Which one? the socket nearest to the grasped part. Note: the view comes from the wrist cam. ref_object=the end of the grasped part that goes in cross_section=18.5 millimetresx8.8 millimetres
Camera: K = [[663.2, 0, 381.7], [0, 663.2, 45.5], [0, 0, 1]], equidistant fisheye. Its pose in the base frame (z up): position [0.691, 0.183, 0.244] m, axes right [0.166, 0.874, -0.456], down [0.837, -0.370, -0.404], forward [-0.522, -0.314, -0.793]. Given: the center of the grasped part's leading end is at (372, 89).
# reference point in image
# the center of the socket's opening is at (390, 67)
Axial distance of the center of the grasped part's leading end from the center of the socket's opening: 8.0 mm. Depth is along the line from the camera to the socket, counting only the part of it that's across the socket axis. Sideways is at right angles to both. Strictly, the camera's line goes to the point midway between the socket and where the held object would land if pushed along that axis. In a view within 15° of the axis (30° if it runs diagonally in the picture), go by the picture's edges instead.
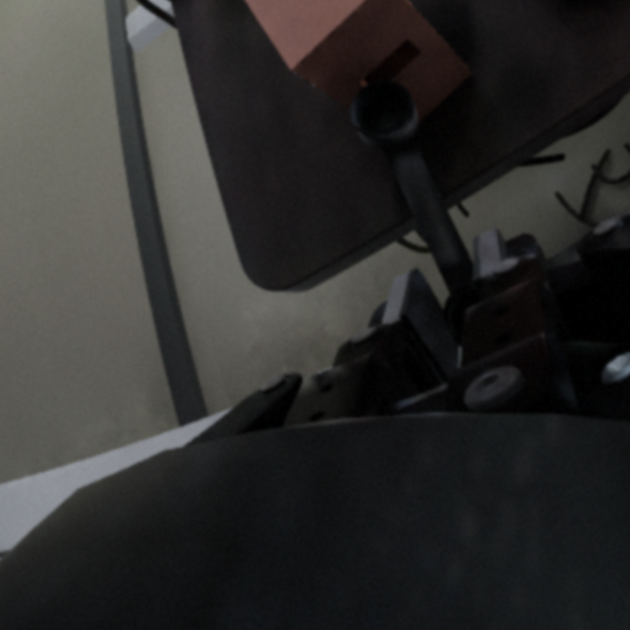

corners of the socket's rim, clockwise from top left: (359, 82), (407, 38), (421, 52), (375, 94)
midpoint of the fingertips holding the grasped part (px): (467, 289)
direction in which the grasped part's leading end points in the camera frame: [-0.38, -0.75, 0.54]
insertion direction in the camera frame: [-0.51, -0.61, 0.60]
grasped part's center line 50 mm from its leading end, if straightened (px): (469, 214)
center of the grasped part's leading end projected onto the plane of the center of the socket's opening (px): (359, 72)

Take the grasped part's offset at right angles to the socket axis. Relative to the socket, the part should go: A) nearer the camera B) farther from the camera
B

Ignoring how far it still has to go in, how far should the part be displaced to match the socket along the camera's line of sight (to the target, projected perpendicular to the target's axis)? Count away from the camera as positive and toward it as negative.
+8.1 mm

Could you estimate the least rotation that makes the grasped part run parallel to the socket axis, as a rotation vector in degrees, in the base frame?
[1, -3, 11]

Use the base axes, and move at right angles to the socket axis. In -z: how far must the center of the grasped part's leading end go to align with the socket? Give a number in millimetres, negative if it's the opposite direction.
9.2

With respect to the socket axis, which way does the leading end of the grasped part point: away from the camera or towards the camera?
towards

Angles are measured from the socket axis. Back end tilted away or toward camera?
away

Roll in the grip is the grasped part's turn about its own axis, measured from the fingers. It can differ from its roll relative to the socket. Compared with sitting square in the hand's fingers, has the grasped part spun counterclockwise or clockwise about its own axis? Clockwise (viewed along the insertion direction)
clockwise

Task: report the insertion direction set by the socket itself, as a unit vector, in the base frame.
[-0.91, -0.41, 0.00]

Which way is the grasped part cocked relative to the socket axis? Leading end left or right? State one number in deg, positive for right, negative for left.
10

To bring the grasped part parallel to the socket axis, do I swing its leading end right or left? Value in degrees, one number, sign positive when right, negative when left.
-10

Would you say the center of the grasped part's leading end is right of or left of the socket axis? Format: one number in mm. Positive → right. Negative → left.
-8.6

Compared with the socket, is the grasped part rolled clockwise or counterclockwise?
clockwise

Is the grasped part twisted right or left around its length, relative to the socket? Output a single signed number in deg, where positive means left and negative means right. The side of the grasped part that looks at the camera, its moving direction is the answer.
-17
